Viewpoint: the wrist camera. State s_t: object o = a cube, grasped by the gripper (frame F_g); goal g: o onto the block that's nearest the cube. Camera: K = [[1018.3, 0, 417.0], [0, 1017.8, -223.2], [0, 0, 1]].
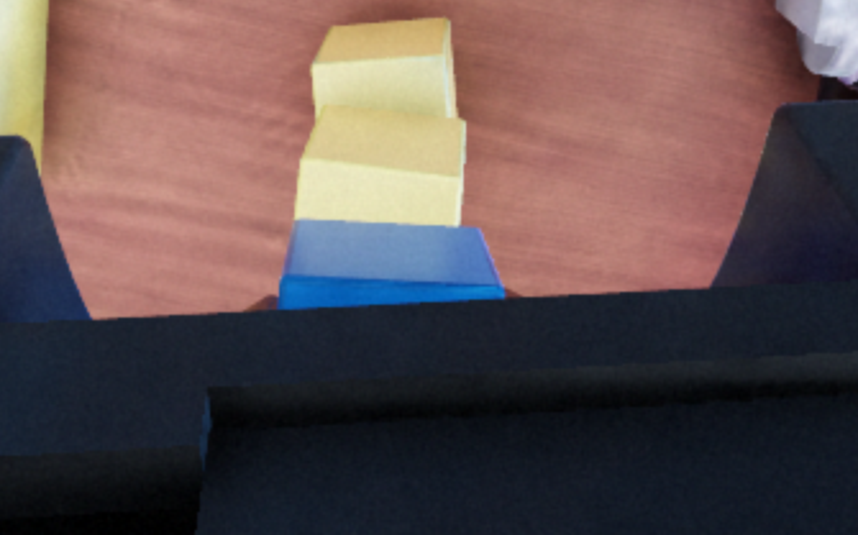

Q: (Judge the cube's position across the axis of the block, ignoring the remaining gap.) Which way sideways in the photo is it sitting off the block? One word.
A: right
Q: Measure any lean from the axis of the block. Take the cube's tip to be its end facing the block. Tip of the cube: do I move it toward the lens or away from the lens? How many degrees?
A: Toward the lens, 12.3°
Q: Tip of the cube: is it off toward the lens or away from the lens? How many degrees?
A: Away from the lens, 12.3°
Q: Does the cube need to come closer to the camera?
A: No.
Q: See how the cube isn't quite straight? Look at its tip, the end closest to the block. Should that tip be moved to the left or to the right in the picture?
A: Right
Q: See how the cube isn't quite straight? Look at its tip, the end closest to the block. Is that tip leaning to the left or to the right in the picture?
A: Left
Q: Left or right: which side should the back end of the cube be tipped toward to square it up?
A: Left
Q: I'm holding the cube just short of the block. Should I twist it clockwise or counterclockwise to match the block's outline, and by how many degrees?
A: Clockwise, 1.5 degrees.
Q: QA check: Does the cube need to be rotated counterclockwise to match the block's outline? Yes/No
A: No
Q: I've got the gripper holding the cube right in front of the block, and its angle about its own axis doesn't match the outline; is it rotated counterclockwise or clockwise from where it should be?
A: It's rotated 1.5° counterclockwise from where it should be.
